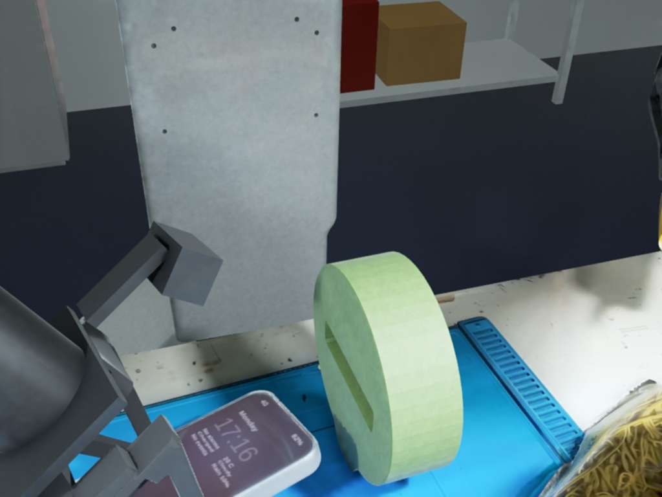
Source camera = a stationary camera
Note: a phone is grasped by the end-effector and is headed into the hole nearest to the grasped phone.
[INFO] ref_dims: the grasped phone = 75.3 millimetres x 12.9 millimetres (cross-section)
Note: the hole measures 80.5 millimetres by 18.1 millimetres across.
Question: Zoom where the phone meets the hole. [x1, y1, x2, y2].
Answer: [110, 157, 450, 497]
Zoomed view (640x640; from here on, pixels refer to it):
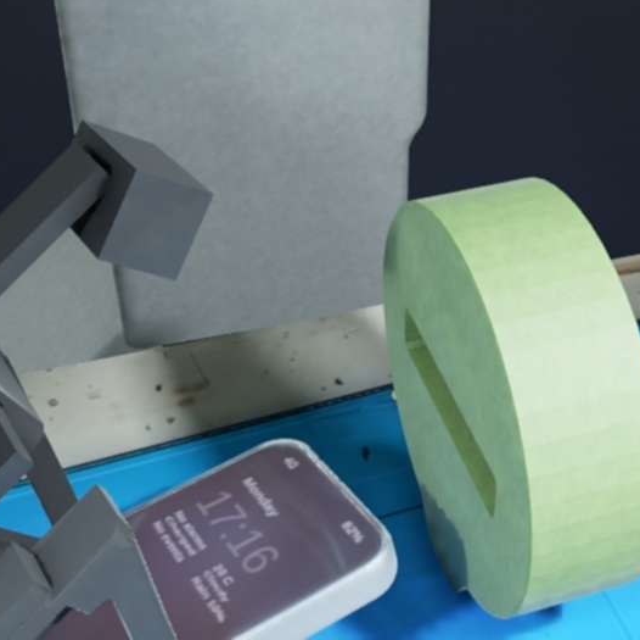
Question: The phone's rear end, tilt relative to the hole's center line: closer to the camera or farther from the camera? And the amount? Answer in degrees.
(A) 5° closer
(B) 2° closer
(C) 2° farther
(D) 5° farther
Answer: A
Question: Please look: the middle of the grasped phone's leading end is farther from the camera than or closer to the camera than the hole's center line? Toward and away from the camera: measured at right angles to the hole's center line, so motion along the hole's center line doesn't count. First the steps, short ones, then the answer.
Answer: Leading end at (349, 497), hole at (446, 407)
Gap along the axis ≈ 34.3 mm
Pushed straight in, it lands at (453, 471)
Its miss has a component of 8.2 px farther from the camera
Scale that way ≈ 0.84 px/mm
Offset = 8.2 / 0.84 = 9.8 mm
Answer: Farther
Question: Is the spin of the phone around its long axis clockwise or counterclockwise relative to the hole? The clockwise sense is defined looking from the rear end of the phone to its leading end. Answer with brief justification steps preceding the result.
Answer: Across its leading end, its midline runs from (345, 482) to (353, 513)
Matched to the hole, that would run from (348, 484) to (351, 510)
So it's rolled about 13° counterclockwise
Answer: Counterclockwise
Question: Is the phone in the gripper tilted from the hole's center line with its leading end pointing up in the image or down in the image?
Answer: Up
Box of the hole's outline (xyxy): [404, 303, 496, 523]
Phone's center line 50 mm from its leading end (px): (203, 576)
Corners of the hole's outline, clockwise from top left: (405, 303), (496, 481), (493, 523), (404, 344)
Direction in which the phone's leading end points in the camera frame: [0.85, -0.37, 0.39]
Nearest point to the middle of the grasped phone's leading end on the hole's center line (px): (341, 432)
